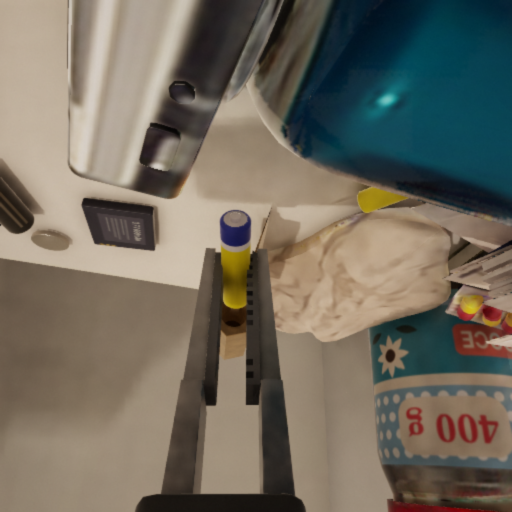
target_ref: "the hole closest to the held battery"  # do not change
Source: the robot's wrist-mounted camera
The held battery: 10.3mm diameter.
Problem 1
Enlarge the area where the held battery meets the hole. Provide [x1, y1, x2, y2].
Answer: [150, 220, 290, 360]
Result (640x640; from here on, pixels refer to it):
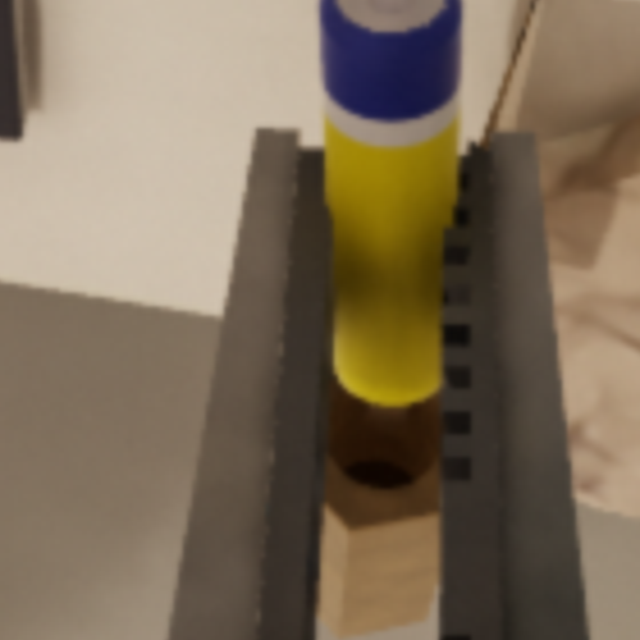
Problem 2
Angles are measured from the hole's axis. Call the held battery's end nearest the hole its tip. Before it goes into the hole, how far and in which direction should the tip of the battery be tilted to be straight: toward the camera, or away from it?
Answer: 16° away from the camera
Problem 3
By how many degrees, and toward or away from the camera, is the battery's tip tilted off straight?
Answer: 16 degrees, toward the camera.
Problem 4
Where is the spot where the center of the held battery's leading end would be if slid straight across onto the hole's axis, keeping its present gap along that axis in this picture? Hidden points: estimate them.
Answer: (390, 388)
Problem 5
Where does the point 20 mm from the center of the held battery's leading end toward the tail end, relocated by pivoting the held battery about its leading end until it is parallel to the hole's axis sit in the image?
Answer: (405, 274)
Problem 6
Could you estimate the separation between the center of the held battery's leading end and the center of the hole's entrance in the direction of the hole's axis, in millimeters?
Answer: 12
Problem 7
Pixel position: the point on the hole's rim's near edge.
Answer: (376, 488)
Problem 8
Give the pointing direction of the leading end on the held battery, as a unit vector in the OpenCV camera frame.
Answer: [-0.03, 0.68, 0.73]
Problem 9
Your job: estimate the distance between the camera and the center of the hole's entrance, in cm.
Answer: 17.5 cm
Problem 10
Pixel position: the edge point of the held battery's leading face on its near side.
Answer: (385, 412)
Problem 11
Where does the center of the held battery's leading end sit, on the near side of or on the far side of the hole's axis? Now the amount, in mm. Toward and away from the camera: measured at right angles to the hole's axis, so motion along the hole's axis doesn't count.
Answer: 2 mm to the far side
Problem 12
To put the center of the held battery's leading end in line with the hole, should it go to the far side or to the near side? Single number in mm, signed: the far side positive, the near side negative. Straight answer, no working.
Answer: -2
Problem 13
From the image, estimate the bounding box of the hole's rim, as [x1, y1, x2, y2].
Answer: [324, 374, 443, 488]
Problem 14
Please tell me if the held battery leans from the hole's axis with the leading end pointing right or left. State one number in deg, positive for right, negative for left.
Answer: 5
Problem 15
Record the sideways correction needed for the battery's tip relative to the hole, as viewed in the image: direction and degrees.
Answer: Left, 5°
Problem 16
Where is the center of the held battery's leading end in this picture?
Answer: (393, 364)
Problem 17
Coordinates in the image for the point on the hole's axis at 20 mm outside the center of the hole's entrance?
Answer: (395, 354)
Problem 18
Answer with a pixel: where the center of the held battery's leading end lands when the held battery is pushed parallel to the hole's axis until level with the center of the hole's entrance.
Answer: (387, 408)
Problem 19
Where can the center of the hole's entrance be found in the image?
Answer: (384, 430)
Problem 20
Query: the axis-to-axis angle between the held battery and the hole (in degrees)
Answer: 17
